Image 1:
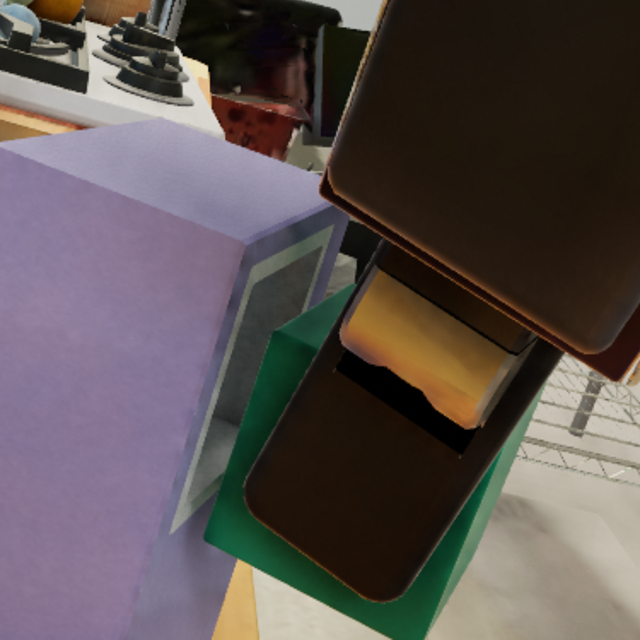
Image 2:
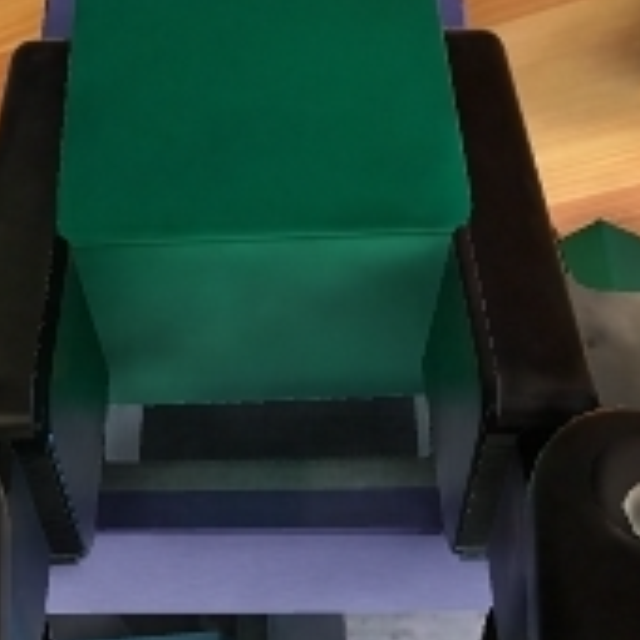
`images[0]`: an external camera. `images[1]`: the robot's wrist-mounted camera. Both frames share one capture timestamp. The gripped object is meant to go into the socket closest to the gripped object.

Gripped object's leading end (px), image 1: (279, 404)
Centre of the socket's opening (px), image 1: (257, 368)
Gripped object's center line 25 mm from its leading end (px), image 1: (457, 488)
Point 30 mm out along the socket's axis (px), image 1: (476, 459)
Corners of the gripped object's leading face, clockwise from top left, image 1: (270, 329), (351, 280), (286, 463), (199, 541)
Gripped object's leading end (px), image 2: (264, 260)
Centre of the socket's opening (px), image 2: (266, 310)
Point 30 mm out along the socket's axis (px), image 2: (238, 140)
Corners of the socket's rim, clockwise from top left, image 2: (126, 186), (408, 176), (432, 457), (103, 462)
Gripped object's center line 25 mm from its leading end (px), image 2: (258, 104)
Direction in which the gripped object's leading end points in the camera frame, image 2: [0.03, 0.58, 0.81]
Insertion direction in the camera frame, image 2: [0.09, 0.56, 0.82]
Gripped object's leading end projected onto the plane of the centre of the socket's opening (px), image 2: (267, 280)
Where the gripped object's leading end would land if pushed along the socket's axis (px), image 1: (250, 391)
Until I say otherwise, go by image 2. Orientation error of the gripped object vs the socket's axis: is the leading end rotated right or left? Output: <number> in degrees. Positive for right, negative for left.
-3
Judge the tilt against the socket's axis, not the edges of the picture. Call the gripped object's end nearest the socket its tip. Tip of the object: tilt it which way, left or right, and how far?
3° to the right
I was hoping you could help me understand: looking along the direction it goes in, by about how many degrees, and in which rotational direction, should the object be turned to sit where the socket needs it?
2° clockwise
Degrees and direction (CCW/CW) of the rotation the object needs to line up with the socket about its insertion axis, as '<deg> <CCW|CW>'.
2 CW
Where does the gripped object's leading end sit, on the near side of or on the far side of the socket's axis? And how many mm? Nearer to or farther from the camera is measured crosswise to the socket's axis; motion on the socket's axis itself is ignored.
Far side, 3.2 mm
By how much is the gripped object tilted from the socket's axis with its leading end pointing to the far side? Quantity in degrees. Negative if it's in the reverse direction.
-1
